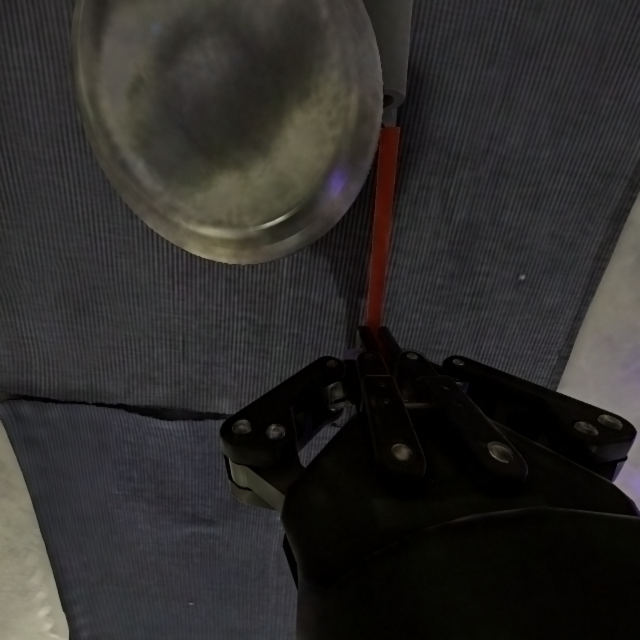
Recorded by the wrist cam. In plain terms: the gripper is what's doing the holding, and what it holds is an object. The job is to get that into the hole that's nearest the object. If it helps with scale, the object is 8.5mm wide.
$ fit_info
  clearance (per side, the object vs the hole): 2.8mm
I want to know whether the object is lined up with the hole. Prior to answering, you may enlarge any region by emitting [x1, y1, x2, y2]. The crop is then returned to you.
[300, 50, 460, 210]
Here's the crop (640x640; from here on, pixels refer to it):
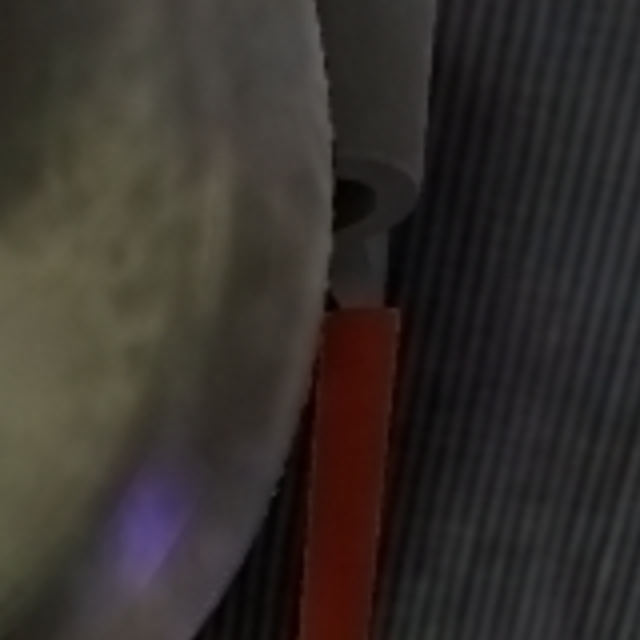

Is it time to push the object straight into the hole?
Not yet. Swing the object's tail end 6° nearer to the camera, pivoting on its leading end. Move the object 6 mm to the left and 2 mm further from the camera. Then slide it straight in.

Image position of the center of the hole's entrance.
(313, 207)

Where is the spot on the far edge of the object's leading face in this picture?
(359, 324)

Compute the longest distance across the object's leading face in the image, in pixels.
77 px

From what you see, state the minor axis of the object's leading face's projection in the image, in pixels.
17 px

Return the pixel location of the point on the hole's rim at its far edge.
(313, 234)

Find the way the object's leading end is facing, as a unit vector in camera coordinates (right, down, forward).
[0.00, -0.91, -0.41]

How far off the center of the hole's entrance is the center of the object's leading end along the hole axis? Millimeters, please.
11 mm

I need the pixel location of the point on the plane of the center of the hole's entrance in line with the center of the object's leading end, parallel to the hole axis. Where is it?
(368, 194)

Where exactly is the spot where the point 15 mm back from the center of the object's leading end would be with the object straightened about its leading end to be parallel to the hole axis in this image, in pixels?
(351, 463)
